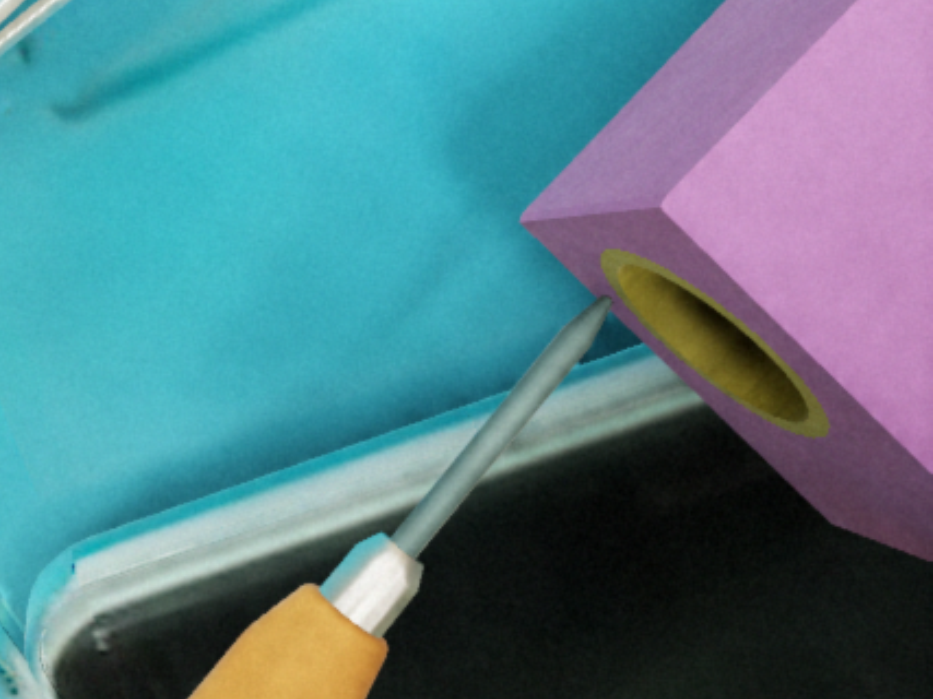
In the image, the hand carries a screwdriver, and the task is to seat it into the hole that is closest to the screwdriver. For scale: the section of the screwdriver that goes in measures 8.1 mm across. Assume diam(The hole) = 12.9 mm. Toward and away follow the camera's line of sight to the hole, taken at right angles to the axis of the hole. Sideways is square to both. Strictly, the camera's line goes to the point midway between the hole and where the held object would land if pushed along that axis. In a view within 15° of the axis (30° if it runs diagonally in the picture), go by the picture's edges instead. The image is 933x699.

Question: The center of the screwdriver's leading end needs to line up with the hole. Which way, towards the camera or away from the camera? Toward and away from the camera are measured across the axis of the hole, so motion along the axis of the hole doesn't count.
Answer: towards

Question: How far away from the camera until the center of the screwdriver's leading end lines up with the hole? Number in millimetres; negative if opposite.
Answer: -6

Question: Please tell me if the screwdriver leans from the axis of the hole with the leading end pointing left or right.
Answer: left

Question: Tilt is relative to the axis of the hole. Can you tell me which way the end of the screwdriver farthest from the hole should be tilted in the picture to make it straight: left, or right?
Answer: Left
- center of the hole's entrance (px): x=709, y=343
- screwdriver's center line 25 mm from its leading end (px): x=350, y=611
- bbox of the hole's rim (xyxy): [617, 264, 808, 422]

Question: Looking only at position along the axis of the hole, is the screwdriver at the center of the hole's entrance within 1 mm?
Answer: yes
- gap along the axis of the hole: 0 mm
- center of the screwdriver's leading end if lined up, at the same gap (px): x=705, y=347
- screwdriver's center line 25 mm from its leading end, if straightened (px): x=322, y=588
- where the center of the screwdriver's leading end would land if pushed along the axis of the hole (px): x=613, y=292
